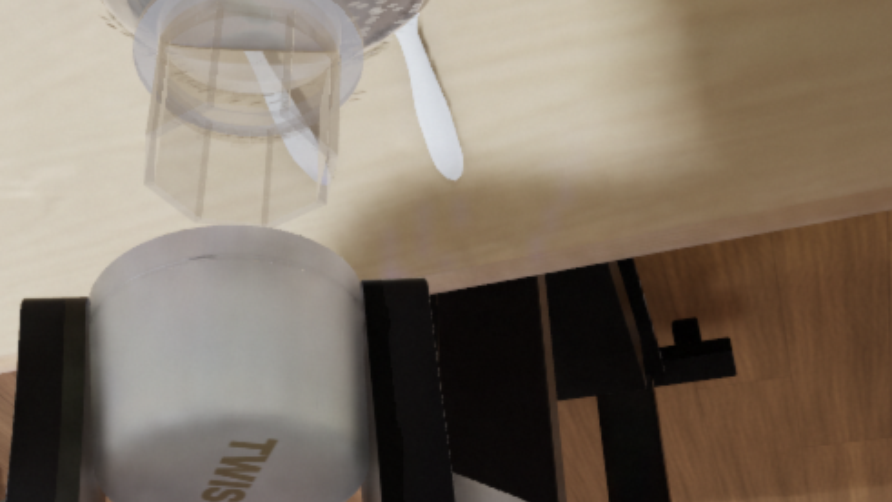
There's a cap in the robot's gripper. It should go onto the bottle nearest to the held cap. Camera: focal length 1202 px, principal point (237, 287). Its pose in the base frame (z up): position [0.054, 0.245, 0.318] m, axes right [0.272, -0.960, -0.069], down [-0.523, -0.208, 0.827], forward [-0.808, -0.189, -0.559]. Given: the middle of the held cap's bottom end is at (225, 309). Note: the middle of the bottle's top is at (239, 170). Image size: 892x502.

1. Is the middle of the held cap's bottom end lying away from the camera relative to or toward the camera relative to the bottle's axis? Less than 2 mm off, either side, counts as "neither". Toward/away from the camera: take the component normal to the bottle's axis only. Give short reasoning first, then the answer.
Leading end at (225, 309), bottle at (239, 170)
Gap along the axis ≈ 25.4 mm
Pushed straight on, it lands at (240, 143)
Its miss has a component of 26.4 px toward the camera
Scale that way ≈ 4.99 px/mm
Offset = 26.4 / 4.99 = 5.3 mm
So: toward

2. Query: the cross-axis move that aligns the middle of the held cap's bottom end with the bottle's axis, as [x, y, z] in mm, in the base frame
[-5.1, -1.3, 0.0]

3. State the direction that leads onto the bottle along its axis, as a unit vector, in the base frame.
[0.00, 0.00, -1.00]

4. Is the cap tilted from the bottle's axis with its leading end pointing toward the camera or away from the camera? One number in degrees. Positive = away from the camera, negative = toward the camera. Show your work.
Leading end at (225, 309)
20 mm back along its center line: (230, 464)
If it were straight, that would be at (212, 465)
The difference has a component of 2.1 px toward the camera
At about 4.07 px/mm, that's 2.1 / 4.07 = 0.5 mm
Its tail end leans asin(0.5 / 20) = 1° that way, so its leading end points away from the camera
So: 1

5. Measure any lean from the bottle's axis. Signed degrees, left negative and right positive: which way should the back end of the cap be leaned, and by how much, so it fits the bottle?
-6°

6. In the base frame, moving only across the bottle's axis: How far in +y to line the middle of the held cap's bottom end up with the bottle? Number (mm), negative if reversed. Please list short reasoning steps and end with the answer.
Move right ≈ 0.2 mm, along [0.22, -0.98, 0.00]
Move away from the camera ≈ 5.3 mm, along [-0.98, -0.22, 0.00]
y: 0.2 × -0.98 + 5.3 × -0.22 = -1.4 mm
So: -1.4

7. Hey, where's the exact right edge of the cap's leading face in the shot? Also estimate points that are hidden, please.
(362, 310)

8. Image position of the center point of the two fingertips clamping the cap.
(228, 328)

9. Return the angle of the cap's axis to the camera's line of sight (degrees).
56 deg

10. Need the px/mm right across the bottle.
7.6

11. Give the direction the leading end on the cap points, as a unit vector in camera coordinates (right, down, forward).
[-0.03, -0.82, 0.58]

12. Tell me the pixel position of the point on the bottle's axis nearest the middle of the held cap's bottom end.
(225, 333)
